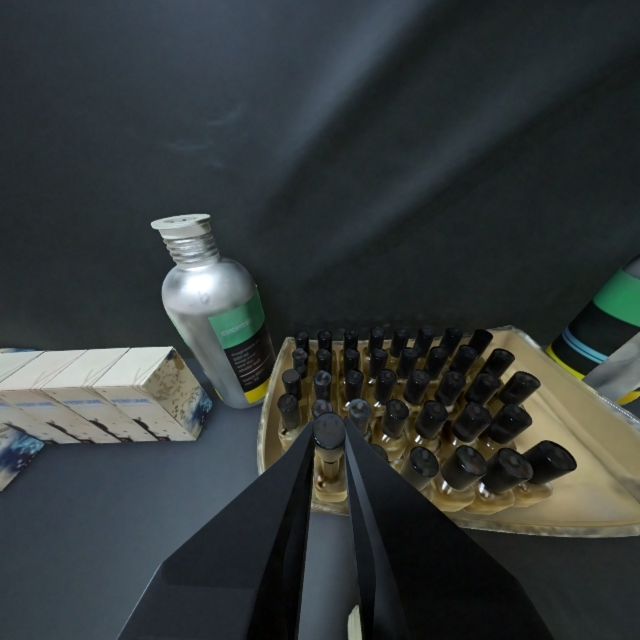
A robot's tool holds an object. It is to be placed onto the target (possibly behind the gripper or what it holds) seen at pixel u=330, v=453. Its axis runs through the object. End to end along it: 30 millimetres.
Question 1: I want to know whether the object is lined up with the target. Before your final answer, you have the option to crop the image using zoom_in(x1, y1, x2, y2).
zoom_in(280, 380, 390, 490)
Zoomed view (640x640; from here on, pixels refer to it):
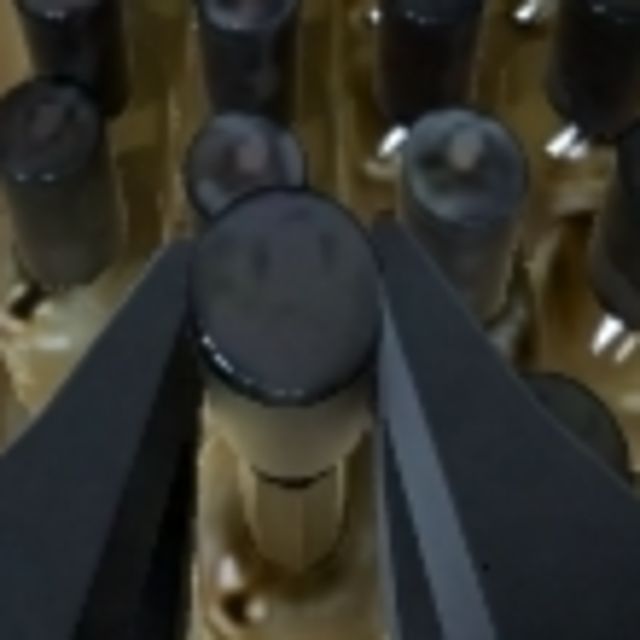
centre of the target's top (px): [291, 426]
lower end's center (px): [290, 380]
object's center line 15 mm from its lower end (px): [288, 337]
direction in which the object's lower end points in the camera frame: [0.05, 0.70, 0.71]
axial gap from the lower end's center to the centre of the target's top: 18.9 mm
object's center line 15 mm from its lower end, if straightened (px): [287, 309]
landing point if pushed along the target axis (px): [293, 454]
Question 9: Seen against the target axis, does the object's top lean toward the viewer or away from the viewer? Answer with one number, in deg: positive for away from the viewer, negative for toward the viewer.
-8
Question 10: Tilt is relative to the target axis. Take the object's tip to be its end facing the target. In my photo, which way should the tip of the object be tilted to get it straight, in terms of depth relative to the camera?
Toward the camera
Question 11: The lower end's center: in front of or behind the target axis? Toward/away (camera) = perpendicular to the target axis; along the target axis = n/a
in front
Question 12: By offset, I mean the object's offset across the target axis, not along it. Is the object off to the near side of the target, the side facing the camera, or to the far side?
near
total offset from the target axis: 2.6 mm
